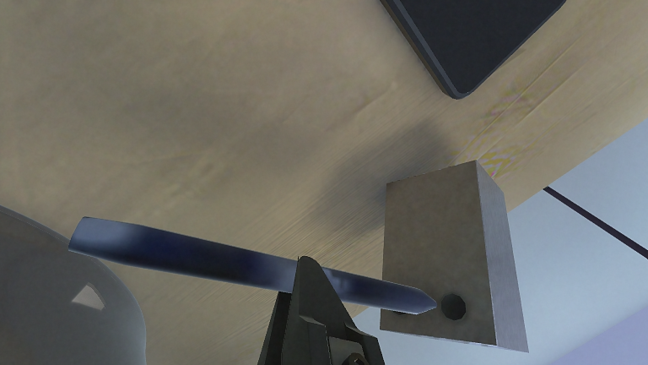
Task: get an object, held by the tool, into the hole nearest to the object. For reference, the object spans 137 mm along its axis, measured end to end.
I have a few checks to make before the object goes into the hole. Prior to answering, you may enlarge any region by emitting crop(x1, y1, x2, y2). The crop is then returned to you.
crop(390, 240, 510, 360)
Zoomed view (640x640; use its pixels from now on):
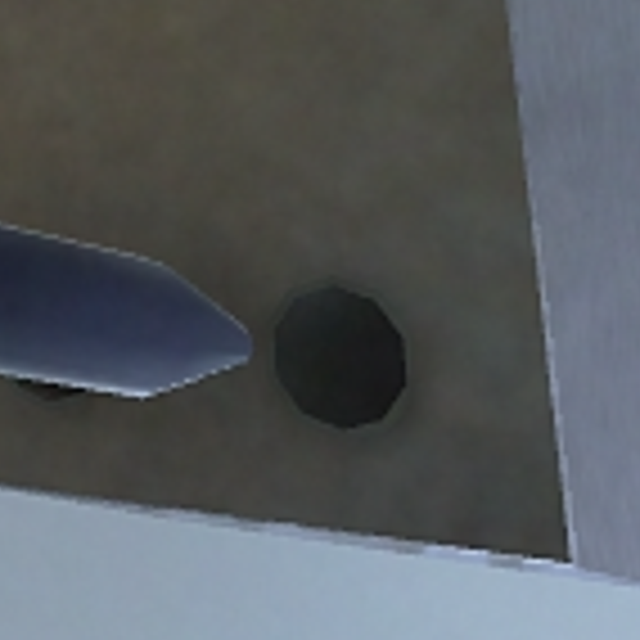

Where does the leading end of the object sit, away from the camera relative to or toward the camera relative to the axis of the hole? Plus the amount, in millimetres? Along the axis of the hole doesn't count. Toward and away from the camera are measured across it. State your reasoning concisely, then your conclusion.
Leading end at (237, 344), hole at (338, 356)
Gap along the axis ≈ 16.7 mm
Pushed straight in, it lands at (319, 371)
Its miss has a component of 15.4 px away from the camera
Scale that way ≈ 11.07 px/mm
Offset = 15.4 / 11.07 = 1.4 mm
Answer: away, 1.4 mm

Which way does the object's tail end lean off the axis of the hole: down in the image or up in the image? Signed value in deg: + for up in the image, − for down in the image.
-5

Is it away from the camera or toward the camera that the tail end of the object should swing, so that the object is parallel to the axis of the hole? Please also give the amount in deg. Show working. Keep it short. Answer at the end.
If it were straight, the object would be seen about 26° from end-on
It's seen about 38° from end-on
Its tail end leans 38 - 26 = 12° away from the camera, so its leading end points toward the camera
Answer: toward, 12 degrees

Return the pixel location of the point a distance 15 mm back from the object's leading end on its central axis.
(119, 320)

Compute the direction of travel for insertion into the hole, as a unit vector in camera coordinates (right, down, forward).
[0.69, 0.41, 0.59]

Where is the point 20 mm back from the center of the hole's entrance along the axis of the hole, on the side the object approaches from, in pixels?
(239, 321)

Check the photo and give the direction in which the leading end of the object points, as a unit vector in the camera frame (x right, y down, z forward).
[0.83, 0.32, 0.45]
